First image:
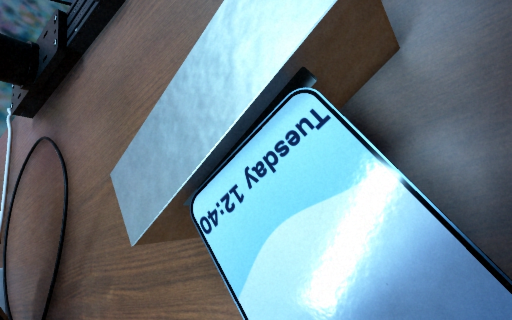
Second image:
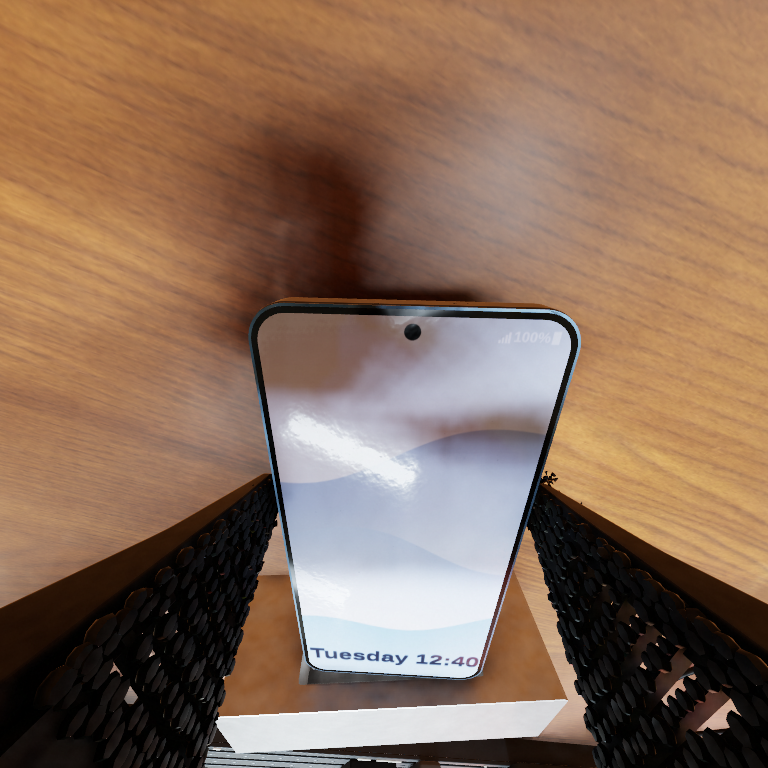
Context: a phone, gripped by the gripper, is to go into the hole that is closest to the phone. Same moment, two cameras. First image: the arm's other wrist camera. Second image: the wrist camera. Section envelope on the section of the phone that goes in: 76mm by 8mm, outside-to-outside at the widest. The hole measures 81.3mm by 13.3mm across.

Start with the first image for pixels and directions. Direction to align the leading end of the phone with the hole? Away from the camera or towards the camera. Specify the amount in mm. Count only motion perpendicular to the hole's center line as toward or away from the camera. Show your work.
The first image: leading end at (242, 148), hole at (244, 147)
The second image: leading end at (391, 664), hole at (391, 660)
Let g be the gap along the axis, d the offset away from the first image's camera, and s the offset to the right in the first image
s ≈ -0.7 mm
In the first image it looks -0.2 mm out along the axis: 0.84 g + 0.54 d = -0.2
In the second image it looks -1.3 mm out along the axis: 0.32 g + 0.91 d + 0.26 s = -1.3
Solving: g = 0.7 mm, d = -1.5 mm
So: Away, 1.5 mm
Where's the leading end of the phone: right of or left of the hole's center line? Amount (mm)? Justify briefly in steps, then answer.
Leading end at (242, 148), hole at (244, 147)
Gap along the axis ≈ 0.7 mm
Pushed straight in, it lands at (242, 146)
Its miss has a component of 1.6 px left
Scale that way ≈ 2.32 px/mm
Offset = 1.6 / 2.32 = 0.7 mm
So: Left, 0.7 mm
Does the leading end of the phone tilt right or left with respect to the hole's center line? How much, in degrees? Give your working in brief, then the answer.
Leading end at (242, 148)
50 mm back along its center line: (316, 250)
If it were straight, that would be at (311, 252)
The difference has a component of 4.7 px right
At about 2.93 px/mm, that's 4.7 / 2.93 = 1.6 mm
Its rear end leans asin(1.6 / 50) = 2° that way, so its leading end points left
So: Left, 2°
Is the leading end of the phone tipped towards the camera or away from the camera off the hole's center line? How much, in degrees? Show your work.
If it were straight, the phone would be seen about 57° from end-on
It's seen about 61° from end-on
Its rear end leans 61 - 57 = 4° away from the camera, so its leading end points towards the camera
So: Towards, 4°
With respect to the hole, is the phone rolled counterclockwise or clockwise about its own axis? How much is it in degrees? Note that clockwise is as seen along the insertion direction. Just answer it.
Clockwise, 5°
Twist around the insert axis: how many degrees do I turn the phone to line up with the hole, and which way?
5°, counterclockwise
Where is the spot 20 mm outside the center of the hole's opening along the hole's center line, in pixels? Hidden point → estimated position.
(268, 182)
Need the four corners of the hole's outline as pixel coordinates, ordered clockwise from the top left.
(302, 65), (318, 78), (203, 205), (182, 205)
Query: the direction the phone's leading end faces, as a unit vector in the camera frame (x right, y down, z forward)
[-0.53, -0.73, 0.43]
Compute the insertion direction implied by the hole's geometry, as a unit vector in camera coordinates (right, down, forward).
[-0.49, -0.72, 0.49]
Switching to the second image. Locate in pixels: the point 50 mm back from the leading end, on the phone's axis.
(395, 596)
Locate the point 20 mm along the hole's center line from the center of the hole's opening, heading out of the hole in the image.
(393, 639)
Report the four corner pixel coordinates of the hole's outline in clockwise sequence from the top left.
(304, 645), (474, 639), (484, 676), (297, 684)
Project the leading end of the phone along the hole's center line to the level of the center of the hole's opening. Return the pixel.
(391, 665)
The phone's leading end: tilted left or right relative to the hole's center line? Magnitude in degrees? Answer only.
Right, 1°
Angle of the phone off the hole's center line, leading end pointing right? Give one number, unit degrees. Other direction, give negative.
1
